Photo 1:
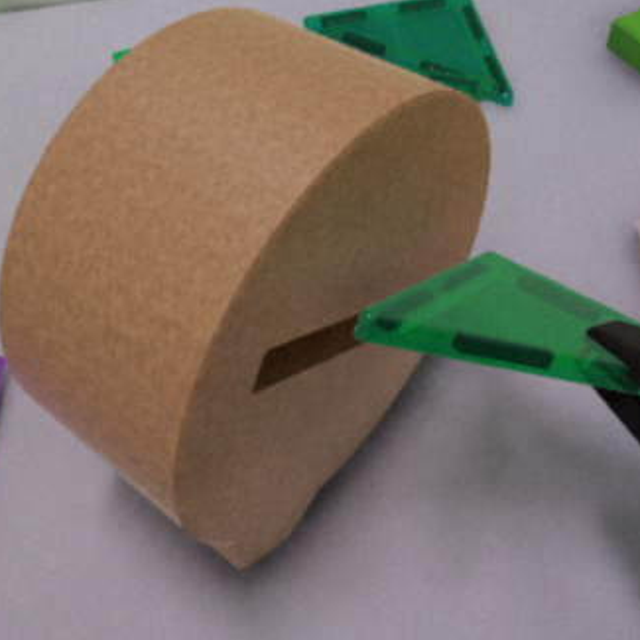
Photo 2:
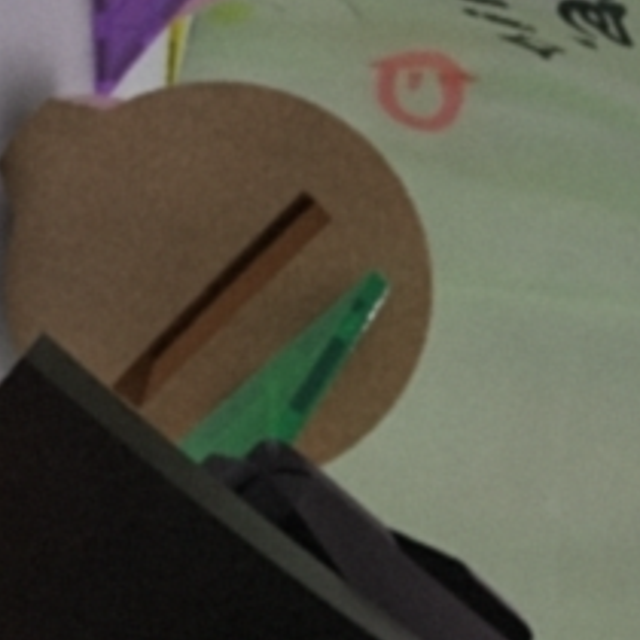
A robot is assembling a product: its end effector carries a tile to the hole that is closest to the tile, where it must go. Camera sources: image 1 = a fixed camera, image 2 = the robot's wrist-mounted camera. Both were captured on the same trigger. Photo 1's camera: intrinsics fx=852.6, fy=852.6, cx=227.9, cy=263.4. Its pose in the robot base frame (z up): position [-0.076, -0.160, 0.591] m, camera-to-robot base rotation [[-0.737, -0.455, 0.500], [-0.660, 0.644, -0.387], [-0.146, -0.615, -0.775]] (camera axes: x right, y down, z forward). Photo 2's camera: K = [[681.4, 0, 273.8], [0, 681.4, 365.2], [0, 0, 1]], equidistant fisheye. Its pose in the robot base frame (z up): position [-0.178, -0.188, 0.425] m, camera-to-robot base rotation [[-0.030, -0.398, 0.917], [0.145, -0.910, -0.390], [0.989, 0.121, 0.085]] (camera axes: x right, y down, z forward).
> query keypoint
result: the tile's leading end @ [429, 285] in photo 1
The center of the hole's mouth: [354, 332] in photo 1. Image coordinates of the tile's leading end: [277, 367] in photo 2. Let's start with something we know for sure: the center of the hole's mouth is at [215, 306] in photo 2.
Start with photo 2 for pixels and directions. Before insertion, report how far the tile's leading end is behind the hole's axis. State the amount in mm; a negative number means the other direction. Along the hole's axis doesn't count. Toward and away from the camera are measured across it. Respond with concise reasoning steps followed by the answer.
Photo 2: leading end at [277, 367], hole at [215, 306]
Photo 1: leading end at [429, 285], hole at [354, 332]
Let g be the gap along the axis, d the offset away from photo 2's camera, and s the offset to the right in photo 2
s ≈ 16.4 mm
In photo 2 it looks 13.0 mm out along the axis: 0.32 g + 0.94 d - 0.13 s = 13.0
In photo 1 it looks 8.4 mm out along the axis: 0.94 g + 0.13 d - 0.33 s = 8.4
Solving: g = 13.1 mm, d = 11.6 mm
Answer: +11.6
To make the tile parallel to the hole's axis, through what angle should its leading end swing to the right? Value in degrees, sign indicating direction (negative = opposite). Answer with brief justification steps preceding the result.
Leading end at [277, 367]
30 mm back along its center line: [276, 428]
If it were straight, that would be at [281, 423]
The difference has a component of 5.2 px to the left
At about 4.63 px/mm, that's 5.2 / 4.63 = 1.1 mm
Its tail end leans asin(1.1 / 30) = 2° that way, so its leading end points to the right
Answer: -2
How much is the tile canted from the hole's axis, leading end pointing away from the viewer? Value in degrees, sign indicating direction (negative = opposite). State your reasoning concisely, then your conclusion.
Leading end at [277, 367]
30 mm back along its center line: [276, 428]
If it were straight, that would be at [281, 423]
The difference has a component of 5.0 px away from the viewer
At about 4.07 px/mm, that's 5.0 / 4.07 = 1.2 mm
Its tail end leans asin(1.2 / 30) = 2° that way, so its leading end points toward the viewer
Answer: -2
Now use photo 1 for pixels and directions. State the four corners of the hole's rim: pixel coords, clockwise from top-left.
[265, 350], [433, 284], [419, 318], [250, 395]
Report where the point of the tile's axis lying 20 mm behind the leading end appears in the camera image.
[515, 330]
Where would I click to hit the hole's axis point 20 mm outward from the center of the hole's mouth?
[427, 376]
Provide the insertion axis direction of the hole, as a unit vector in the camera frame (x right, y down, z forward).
[-0.74, -0.45, 0.50]
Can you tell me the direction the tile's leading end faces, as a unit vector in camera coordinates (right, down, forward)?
[-0.77, -0.45, 0.46]
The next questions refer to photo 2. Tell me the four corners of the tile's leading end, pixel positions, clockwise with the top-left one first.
[178, 441], [372, 269], [387, 284], [193, 453]
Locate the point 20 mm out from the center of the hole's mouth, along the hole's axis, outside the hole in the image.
[211, 332]
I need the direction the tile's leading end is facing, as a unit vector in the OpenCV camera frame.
[0.01, -0.43, 0.90]
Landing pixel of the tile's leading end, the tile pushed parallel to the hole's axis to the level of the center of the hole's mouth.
[275, 348]
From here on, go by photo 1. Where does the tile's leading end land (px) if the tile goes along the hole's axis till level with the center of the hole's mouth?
[379, 258]
